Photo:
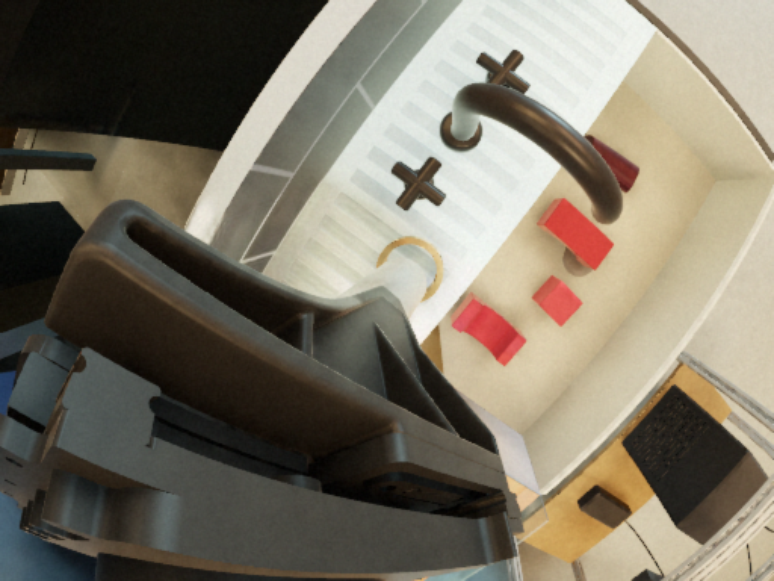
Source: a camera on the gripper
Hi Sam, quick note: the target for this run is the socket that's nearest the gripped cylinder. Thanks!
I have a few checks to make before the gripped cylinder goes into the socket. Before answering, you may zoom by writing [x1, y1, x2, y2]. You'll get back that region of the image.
[310, 180, 470, 340]
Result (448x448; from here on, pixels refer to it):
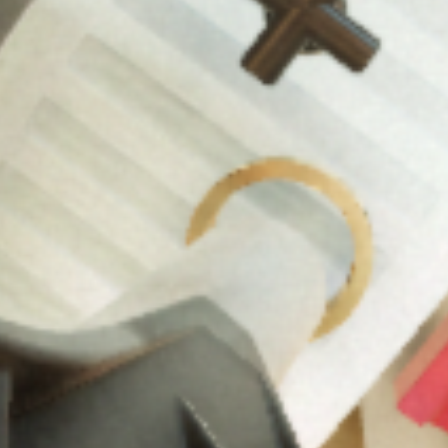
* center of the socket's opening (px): (278, 255)
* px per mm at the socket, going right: 4.7
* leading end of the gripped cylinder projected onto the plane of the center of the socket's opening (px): (261, 275)
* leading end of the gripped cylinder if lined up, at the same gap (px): (273, 266)
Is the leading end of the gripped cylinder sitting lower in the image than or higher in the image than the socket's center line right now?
lower
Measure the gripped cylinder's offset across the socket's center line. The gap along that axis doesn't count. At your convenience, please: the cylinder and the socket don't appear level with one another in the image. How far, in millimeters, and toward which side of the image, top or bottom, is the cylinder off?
Toward the bottom, 4 mm
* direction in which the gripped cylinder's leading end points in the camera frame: [0.27, -0.26, 0.93]
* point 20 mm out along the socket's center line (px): (271, 271)
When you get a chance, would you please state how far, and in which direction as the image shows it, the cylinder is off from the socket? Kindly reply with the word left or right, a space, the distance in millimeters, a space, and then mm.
left 4 mm
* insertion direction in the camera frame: [0.13, -0.21, 0.97]
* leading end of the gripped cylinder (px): (255, 287)
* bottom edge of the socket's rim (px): (277, 329)
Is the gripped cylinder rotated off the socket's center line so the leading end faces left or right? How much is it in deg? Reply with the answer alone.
right, 8 deg
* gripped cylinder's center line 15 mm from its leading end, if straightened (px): (247, 302)
